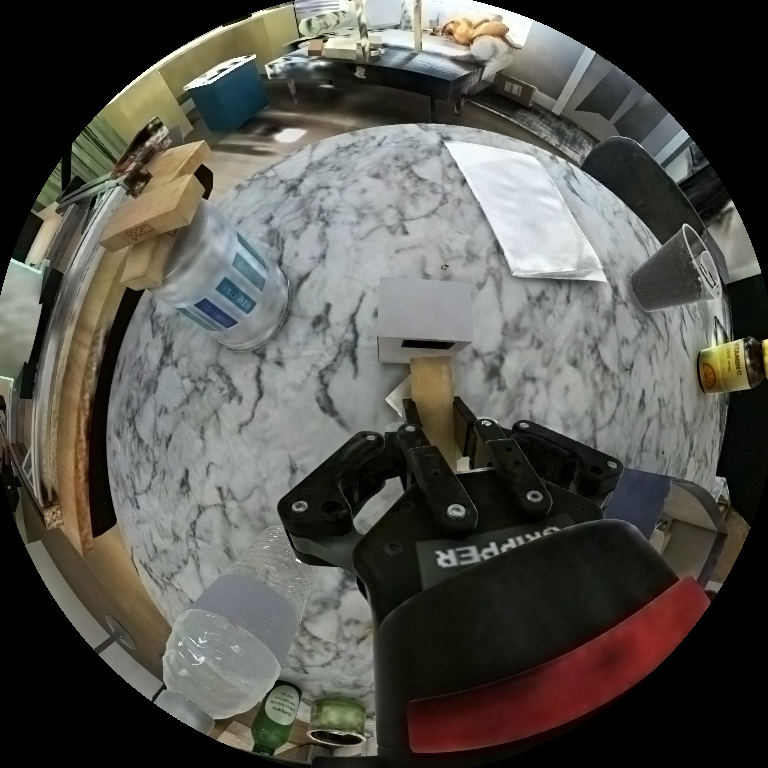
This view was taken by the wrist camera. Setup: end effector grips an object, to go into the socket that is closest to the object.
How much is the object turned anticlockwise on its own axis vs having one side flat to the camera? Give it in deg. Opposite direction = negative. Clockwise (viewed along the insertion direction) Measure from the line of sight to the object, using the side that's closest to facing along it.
-2
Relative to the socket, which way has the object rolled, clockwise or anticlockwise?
anticlockwise
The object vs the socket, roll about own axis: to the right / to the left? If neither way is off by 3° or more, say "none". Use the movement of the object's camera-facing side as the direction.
left
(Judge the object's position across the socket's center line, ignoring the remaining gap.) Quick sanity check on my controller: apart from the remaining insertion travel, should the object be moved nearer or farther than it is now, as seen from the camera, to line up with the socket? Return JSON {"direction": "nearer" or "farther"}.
{"direction": "nearer"}
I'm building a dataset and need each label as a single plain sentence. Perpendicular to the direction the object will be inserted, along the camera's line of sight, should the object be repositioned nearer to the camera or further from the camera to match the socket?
It should be repositioned nearer to the camera.
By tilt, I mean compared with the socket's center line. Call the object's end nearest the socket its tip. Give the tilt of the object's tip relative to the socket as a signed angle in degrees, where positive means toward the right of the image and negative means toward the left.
-5°
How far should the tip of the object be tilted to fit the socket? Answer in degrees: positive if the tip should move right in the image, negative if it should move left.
+5°
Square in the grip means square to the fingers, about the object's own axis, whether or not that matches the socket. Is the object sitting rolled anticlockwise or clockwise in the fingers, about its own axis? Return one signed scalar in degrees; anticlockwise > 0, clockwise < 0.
10
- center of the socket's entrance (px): (427, 344)
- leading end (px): (430, 359)
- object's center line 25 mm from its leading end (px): (432, 398)
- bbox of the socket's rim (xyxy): [403, 340, 453, 349]
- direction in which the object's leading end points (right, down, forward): [-0.04, -0.99, 0.11]
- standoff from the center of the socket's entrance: 7 mm
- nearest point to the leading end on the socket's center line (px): (427, 356)
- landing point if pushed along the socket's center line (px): (430, 347)
